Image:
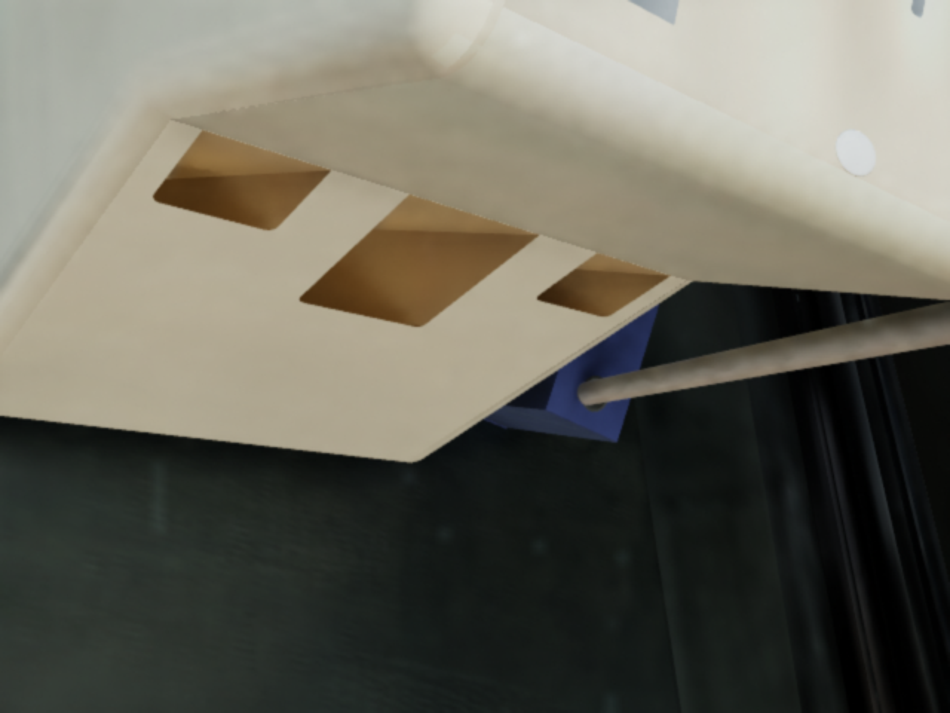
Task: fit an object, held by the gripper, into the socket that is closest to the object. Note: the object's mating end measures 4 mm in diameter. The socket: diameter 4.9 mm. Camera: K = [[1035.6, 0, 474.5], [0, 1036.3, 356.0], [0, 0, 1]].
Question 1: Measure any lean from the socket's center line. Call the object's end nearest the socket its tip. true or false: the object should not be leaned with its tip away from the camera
false
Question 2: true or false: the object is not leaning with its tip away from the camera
true
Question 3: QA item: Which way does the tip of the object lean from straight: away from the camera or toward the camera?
The tip leans 6° toward the camera.
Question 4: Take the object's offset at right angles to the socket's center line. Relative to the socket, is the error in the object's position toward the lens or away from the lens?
Toward the lens
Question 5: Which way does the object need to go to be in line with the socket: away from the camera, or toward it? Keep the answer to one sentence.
It needs to go away from the camera.
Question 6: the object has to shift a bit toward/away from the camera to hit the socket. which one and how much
away, 2.9 mm
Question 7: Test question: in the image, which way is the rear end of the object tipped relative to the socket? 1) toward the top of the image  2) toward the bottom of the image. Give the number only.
1
